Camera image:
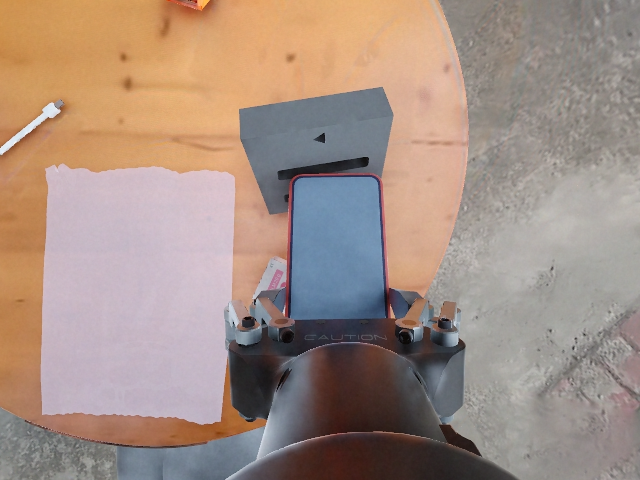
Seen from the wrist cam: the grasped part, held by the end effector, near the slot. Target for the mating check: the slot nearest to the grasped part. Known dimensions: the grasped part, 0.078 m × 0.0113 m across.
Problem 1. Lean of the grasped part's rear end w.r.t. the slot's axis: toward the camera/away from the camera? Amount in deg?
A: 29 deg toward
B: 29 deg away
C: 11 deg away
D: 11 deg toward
C

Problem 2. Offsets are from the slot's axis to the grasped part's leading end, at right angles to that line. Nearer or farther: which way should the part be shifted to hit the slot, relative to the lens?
Nearer

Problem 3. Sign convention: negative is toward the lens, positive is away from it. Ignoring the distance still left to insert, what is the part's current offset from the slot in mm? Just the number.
3.5

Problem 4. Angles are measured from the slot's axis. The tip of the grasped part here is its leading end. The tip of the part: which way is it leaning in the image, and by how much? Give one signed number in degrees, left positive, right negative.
-11°

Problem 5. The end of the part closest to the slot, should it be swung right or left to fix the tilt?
It should be swung left.

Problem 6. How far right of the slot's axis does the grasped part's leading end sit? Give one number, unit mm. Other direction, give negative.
+9.2

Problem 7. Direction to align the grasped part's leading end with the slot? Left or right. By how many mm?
left, 9.2 mm

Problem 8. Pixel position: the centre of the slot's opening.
[323, 168]

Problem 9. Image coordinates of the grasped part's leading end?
[335, 175]

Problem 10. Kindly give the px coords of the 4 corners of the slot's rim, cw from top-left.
[275, 171], [369, 156], [368, 166], [278, 180]

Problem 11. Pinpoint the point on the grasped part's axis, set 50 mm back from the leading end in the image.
[336, 231]

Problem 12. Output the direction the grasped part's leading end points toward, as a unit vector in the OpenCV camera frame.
[0.00, -0.96, 0.27]

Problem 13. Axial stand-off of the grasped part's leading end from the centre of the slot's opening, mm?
7.5 mm

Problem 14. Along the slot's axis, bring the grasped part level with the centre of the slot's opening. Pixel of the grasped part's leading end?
[334, 168]

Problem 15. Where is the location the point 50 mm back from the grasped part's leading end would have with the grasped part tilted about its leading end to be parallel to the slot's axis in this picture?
[347, 225]

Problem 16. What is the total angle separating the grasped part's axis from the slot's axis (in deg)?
15 deg
